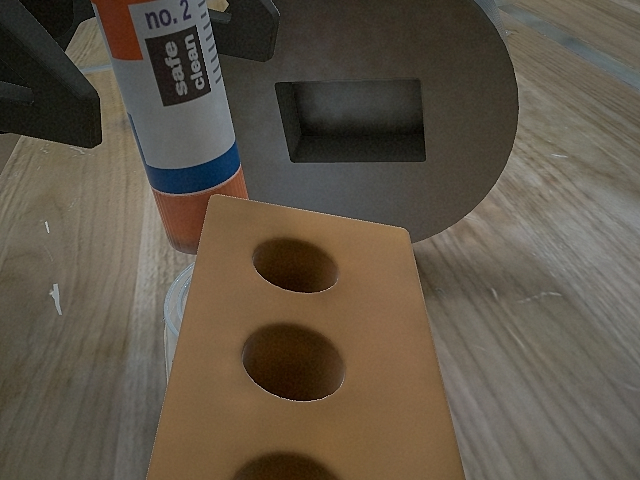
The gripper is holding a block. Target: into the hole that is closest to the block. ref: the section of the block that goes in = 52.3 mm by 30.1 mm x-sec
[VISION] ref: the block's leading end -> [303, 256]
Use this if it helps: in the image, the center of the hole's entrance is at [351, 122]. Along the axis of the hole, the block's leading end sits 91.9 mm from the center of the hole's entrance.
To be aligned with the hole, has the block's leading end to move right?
Yes
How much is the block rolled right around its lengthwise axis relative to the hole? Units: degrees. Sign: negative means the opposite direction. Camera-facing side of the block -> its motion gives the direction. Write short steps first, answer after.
Across its leading end, its midline runs from [204, 239] to [398, 273]
Matched to the hole, that would run from [205, 265] to [403, 248]
So it's rolled about 19° right
Final answer: 19
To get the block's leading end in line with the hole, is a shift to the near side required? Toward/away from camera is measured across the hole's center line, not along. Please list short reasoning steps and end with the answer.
Leading end at [303, 256], hole at [351, 122]
Gap along the axis ≈ 91.9 mm
Pushed straight in, it lands at [349, 109]
Its miss has a component of 12.0 px to the near side
Scale that way ≈ 2.41 px/mm
Offset = 12.0 / 2.41 = 5.0 mm
Final answer: No
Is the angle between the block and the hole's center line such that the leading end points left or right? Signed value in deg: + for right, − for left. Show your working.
Leading end at [303, 256]
50 mm back along its center line: [301, 414]
If it were straight, that would be at [255, 410]
The difference has a component of 44.5 px right
At about 5.08 px/mm, that's 44.5 / 5.08 = 8.8 mm
Its back end leans asin(8.8 / 50) = 10° that way, so its leading end points left
Final answer: -10
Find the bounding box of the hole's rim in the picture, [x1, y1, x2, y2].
[274, 77, 425, 162]
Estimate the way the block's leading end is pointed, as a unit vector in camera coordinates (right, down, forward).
[-0.01, -0.60, 0.80]
